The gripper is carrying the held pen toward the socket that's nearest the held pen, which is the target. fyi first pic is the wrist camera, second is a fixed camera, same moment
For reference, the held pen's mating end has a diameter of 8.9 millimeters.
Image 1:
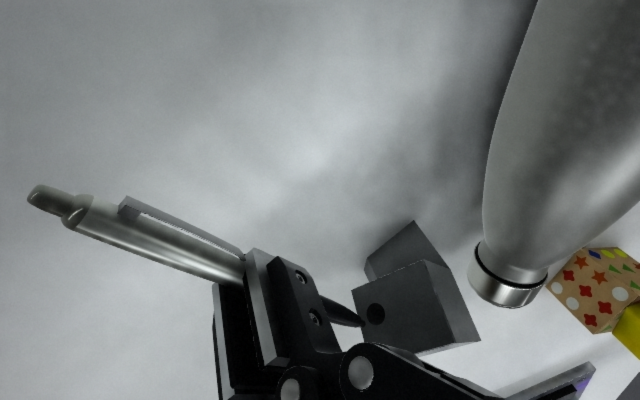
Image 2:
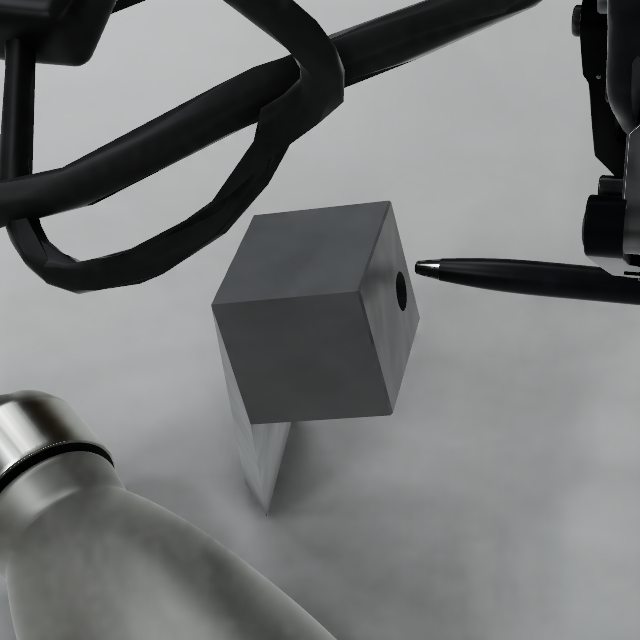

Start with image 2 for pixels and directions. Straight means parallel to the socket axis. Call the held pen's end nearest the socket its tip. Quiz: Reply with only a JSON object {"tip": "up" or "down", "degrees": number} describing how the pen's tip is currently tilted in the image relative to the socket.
{"tip": "up", "degrees": 11}
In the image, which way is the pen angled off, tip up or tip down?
Tip up
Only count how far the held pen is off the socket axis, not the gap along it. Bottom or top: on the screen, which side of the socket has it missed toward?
top
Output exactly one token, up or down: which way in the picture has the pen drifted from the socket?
up
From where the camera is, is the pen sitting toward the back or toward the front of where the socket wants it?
back
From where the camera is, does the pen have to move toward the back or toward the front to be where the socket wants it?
front
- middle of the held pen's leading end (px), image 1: (363, 324)
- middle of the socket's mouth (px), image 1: (375, 314)
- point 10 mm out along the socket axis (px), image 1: (364, 313)
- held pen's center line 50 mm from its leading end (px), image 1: (298, 297)
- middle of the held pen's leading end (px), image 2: (415, 267)
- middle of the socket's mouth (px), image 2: (401, 291)
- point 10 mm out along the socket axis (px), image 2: (438, 287)
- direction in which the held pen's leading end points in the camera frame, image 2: [-0.95, -0.10, 0.29]
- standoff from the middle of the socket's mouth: 3.5 mm
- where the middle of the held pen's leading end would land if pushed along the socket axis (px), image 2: (403, 268)
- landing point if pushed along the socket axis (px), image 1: (366, 324)
